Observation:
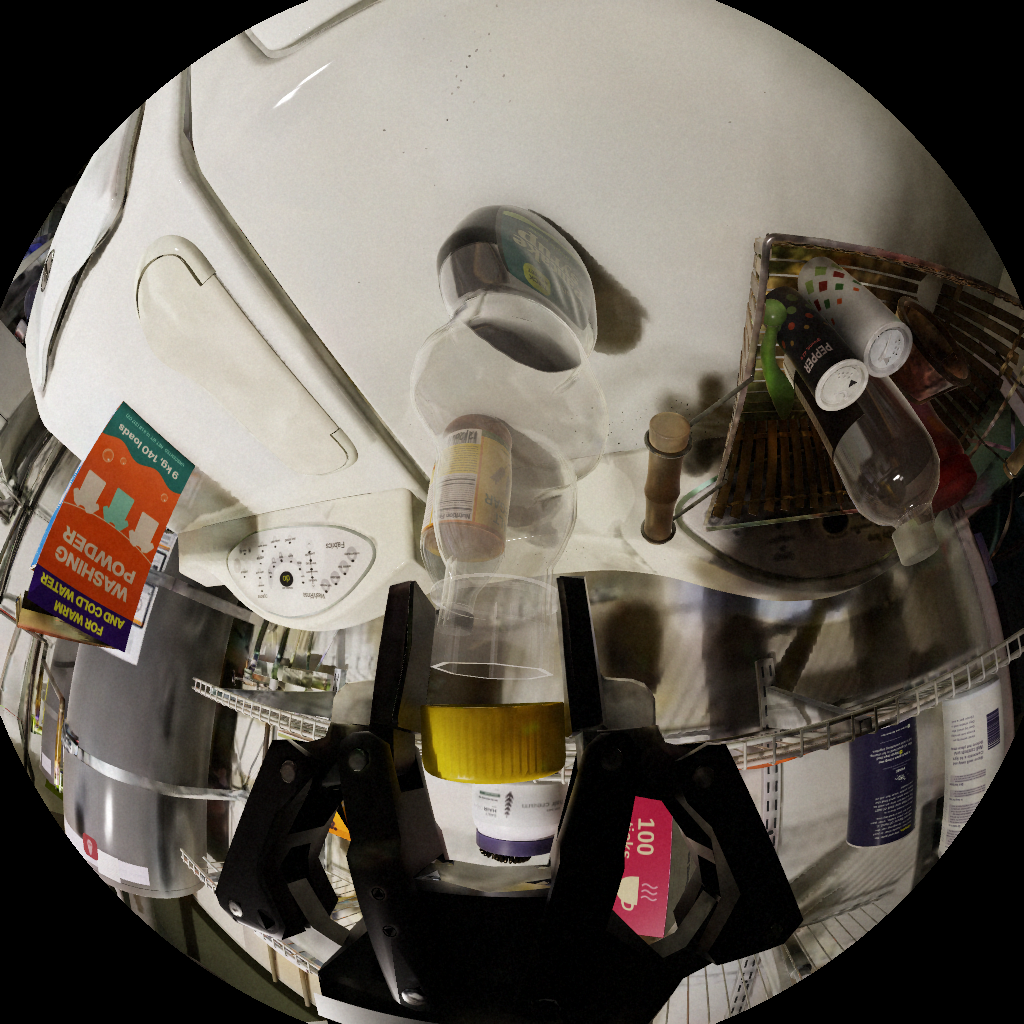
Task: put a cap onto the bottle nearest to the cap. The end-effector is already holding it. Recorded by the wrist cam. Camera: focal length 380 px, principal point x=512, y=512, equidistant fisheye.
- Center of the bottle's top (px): x=491, y=672
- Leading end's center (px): x=492, y=705
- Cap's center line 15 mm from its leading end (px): x=494, y=763
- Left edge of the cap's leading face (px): x=421, y=704
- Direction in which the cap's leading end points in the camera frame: [-0.04, -0.88, 0.46]
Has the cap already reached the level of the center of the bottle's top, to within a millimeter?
No
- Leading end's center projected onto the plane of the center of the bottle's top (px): x=494, y=675
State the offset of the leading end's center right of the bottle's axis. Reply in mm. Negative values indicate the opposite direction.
1
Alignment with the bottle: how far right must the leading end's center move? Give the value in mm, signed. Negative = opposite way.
-1
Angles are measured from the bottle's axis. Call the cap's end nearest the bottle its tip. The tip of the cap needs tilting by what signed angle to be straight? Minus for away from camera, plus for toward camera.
-3°
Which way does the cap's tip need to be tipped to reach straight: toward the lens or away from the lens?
Away from the lens, by 3°.
